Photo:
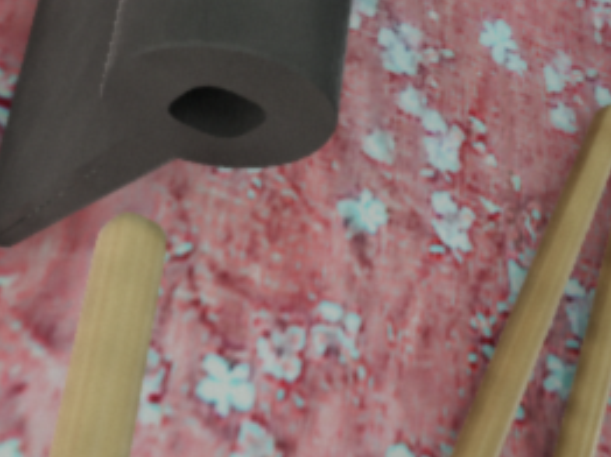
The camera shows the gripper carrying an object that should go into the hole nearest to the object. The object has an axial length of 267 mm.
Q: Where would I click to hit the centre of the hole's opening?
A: (217, 113)
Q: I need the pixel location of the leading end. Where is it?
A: (135, 222)
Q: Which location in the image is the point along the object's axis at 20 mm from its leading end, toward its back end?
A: (101, 393)
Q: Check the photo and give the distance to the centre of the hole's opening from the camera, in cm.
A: 13.1 cm
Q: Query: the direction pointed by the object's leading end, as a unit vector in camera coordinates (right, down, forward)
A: [0.18, -0.84, 0.52]
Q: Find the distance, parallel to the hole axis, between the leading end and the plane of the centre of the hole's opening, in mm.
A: 16.5 mm
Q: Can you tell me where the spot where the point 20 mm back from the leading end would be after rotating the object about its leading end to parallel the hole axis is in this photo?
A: (100, 402)
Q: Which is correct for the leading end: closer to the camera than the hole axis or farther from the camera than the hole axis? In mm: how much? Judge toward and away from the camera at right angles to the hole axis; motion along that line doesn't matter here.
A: Closer, 2.9 mm
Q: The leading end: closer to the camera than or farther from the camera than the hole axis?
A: Closer
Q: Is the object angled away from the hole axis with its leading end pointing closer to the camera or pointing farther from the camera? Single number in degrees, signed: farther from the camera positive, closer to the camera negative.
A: 8
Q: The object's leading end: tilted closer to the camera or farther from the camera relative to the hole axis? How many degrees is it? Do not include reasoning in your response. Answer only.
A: Farther, 8°
